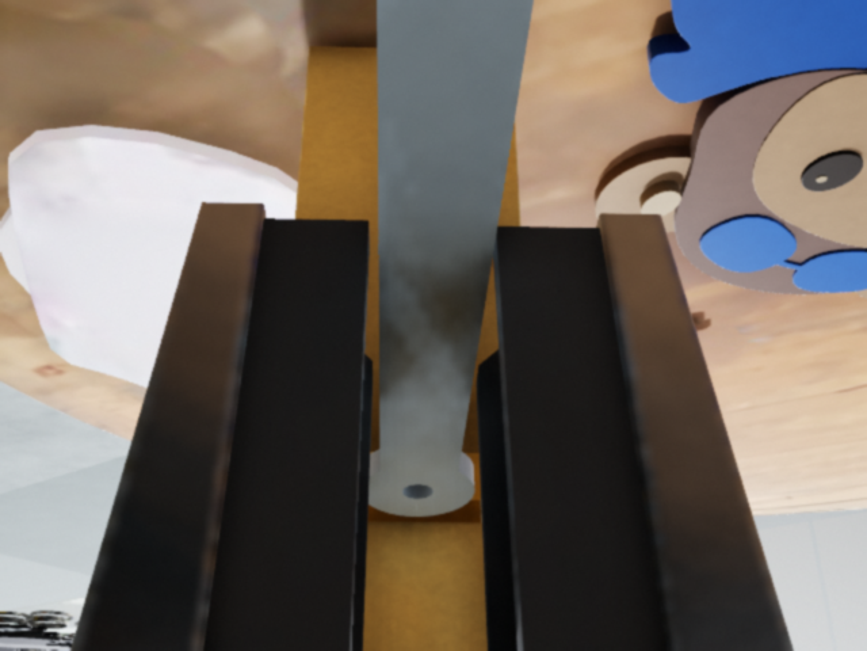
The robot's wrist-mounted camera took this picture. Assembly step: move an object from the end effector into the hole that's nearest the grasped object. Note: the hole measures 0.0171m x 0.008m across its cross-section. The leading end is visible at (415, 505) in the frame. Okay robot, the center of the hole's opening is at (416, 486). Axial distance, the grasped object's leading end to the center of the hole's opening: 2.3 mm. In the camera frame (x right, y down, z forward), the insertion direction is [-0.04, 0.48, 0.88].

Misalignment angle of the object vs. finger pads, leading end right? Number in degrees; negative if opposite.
-0.7
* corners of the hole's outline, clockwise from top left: (340, 451), (492, 453), (494, 522), (336, 521)
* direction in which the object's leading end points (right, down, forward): [-0.05, 0.60, 0.80]
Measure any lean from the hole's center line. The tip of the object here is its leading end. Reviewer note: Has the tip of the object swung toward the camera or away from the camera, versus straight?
The tip has swung 8.3° toward the camera.
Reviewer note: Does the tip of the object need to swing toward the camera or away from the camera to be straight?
The tip needs to swing 8.3° away from the camera.
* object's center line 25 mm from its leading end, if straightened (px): (422, 413)
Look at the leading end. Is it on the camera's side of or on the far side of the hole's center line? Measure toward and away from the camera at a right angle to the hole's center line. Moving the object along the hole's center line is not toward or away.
camera's side
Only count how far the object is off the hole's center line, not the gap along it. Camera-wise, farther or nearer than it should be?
Nearer
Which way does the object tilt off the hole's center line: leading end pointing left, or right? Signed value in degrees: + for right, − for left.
-0.2
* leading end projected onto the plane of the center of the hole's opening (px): (415, 512)
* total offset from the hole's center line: 3 mm
